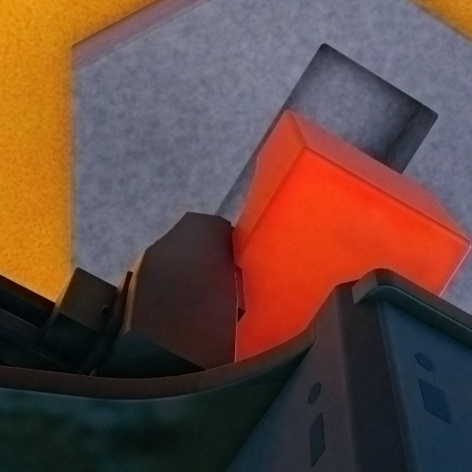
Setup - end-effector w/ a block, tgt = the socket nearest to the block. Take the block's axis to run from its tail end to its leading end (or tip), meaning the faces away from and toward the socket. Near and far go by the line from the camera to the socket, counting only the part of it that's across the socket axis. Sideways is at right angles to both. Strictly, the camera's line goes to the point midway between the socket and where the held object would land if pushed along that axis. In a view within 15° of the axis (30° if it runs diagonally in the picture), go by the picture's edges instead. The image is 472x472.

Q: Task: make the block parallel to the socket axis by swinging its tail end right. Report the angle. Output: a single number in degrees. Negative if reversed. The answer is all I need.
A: 4
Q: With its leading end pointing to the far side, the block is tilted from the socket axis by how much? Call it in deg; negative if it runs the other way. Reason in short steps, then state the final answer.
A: Leading end at (270, 292)
20 mm back along its center line: (279, 339)
If it were straight, that would be at (294, 343)
The difference has a component of 10.3 px to the near side
At about 5.87 px/mm, that's 10.3 / 5.87 = 1.8 mm
Its tail end leans asin(1.8 / 20) = 5° that way, so its leading end points to the far side
Answer: 5
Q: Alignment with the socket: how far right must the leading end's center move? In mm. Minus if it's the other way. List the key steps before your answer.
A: Leading end at (270, 292), socket at (305, 200)
Gap along the axis ≈ 31.7 mm
Pushed straight in, it lands at (242, 229)
Its miss has a component of 69.3 px left
Scale that way ≈ 4.97 px/mm
Offset = 69.3 / 4.97 = 13.9 mm
Answer: 13.9
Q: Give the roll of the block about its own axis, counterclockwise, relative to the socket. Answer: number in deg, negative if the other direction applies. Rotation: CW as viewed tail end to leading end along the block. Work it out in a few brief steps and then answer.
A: Across its leading end, its midline runs from (197, 252) to (341, 330)
Matched to the socket, that would run from (197, 251) to (340, 331)
So it's rolled about 1° counterclockwise
Answer: 1
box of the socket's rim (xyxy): [167, 41, 439, 350]
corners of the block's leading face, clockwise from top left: (286, 106), (429, 190), (255, 466), (110, 394)
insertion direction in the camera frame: [-0.25, -0.22, 0.94]
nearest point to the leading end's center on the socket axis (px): (344, 257)
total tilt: 7 degrees
